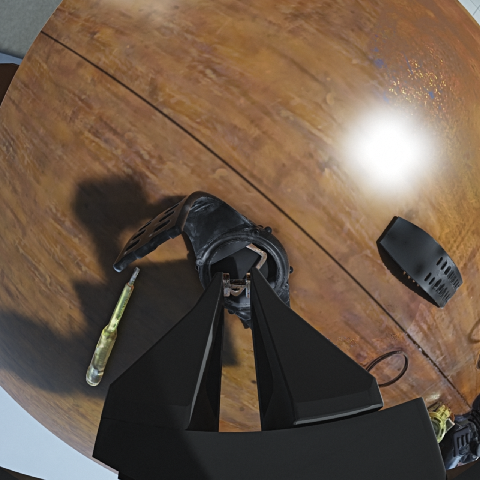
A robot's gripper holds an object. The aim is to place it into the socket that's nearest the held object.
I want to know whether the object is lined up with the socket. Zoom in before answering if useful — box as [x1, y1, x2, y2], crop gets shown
[150, 200, 310, 360]
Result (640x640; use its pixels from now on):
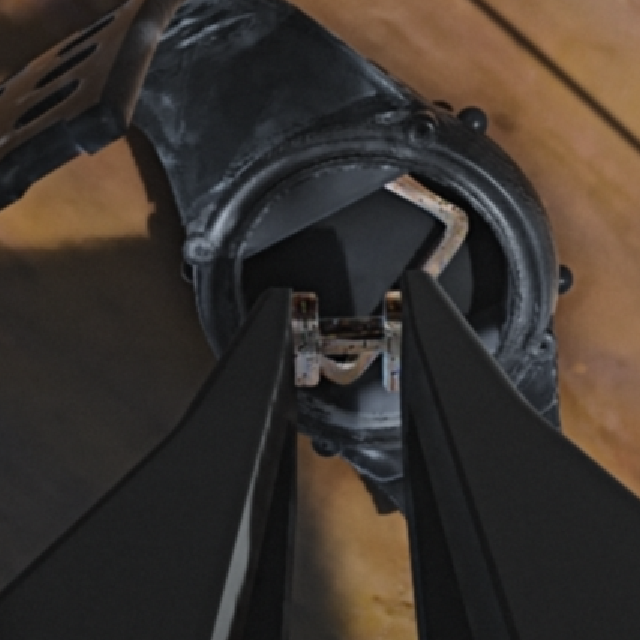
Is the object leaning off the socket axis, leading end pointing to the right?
No
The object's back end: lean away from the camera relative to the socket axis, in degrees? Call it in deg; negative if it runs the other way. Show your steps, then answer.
If it were straight, the object would be seen about 27° from end-on
It's seen about 46° from end-on
Its back end leans 46 - 27 = 19° further from the camera, so its leading end points nearer to the camera
Answer: +19
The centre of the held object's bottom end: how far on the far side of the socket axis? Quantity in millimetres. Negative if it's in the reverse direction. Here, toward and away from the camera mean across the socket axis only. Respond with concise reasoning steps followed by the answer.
Leading end at (350, 332), socket at (370, 301)
Gap along the axis ≈ 9.5 mm
Pushed straight in, it lands at (357, 299)
Its miss has a component of 0.0 px nearer to the camera
Scale that way ≈ 7.17 px/mm
Offset = 0.0 / 7.17 = 0.0 mm
Answer: 0.0
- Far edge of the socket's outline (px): (345, 420)
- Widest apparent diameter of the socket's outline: 283 px
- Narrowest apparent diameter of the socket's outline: 255 px
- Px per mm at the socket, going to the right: 7.9
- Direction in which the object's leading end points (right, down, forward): [-0.01, -0.59, 0.81]
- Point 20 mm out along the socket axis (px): (356, 377)
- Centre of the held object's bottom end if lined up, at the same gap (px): (364, 334)
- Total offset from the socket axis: 1.6 mm
